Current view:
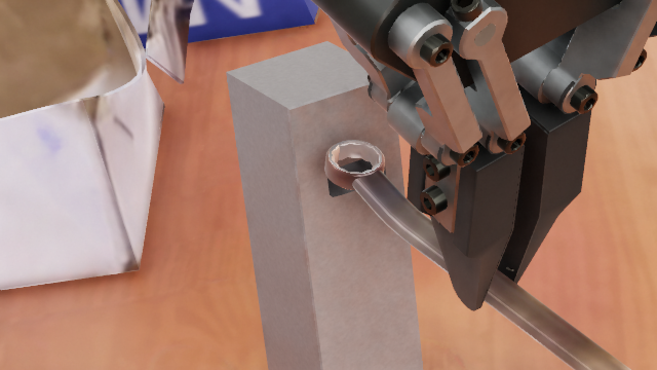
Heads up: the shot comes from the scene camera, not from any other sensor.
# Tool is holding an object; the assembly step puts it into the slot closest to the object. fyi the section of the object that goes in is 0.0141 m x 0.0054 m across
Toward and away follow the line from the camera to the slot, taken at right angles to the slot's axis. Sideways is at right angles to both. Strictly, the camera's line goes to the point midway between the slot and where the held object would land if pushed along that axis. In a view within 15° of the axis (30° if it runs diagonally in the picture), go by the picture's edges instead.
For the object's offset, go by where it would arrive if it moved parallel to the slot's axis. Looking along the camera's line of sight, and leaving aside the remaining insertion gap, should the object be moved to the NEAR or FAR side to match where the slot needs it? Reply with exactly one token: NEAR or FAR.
FAR
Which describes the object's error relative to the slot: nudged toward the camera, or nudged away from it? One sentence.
It's nudged toward the camera.
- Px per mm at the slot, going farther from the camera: 3.3
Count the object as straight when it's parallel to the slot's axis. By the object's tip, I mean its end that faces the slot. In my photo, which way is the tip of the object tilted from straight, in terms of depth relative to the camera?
Toward the camera
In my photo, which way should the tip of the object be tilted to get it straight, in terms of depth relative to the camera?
Away from the camera
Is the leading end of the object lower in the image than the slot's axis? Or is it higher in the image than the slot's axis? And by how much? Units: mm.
3 mm higher
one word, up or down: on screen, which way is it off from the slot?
up
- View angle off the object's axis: 54 deg
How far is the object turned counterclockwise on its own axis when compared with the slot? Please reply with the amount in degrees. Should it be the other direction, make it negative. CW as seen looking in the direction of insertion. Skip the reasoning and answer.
1
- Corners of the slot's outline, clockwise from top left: (326, 171), (383, 151), (386, 179), (330, 199)
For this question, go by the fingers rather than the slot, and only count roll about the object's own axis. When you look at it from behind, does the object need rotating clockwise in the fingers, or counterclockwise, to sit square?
counterclockwise
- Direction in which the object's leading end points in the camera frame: [-0.64, -0.50, 0.59]
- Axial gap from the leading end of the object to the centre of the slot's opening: 2 mm
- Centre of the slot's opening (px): (356, 175)
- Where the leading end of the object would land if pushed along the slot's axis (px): (331, 146)
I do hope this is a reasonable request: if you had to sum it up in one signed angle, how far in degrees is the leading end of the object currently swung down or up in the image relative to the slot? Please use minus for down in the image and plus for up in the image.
+6°
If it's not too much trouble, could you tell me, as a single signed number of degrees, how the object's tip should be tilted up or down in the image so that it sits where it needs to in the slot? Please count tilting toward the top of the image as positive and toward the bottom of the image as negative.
-6°
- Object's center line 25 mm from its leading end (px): (404, 202)
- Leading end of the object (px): (335, 149)
